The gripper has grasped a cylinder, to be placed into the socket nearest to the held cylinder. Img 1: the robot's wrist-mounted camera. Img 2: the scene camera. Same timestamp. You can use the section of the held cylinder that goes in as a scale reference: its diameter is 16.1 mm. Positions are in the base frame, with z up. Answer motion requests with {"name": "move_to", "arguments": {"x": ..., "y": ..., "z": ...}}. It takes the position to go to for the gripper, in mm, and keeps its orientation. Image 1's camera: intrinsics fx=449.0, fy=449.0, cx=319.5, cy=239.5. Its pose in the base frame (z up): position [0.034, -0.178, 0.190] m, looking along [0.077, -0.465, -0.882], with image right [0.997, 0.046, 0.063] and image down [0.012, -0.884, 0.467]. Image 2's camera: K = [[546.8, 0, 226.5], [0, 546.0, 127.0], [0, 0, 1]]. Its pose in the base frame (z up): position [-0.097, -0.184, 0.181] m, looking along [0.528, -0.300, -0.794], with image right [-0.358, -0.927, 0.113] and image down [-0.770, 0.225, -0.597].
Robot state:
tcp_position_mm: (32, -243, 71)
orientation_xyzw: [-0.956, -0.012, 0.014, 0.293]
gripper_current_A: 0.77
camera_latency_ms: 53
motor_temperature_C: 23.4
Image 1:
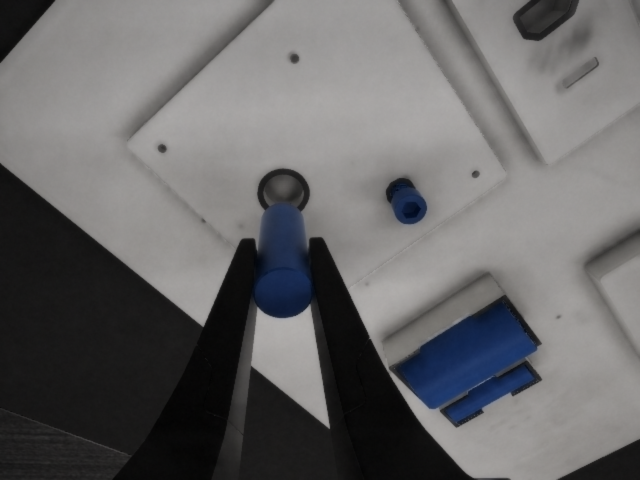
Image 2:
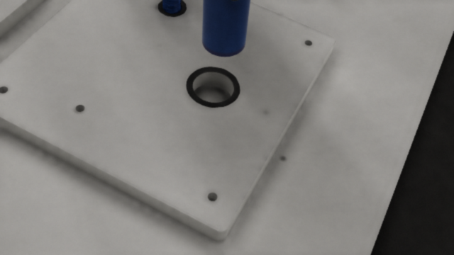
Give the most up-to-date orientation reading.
[-0.956, -0.012, 0.014, 0.293]
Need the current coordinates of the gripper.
(32, -243, 71)
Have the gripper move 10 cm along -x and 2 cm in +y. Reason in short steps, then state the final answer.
Now at (32, -243, 71)
Move by (-100, 20, 0)
x: 32 - 100 = -68
y: -243 + 20 = -223
z: 71 + 0 = 71
Answer: {"name": "move_to", "arguments": {"x": -68, "y": -223, "z": 71}}
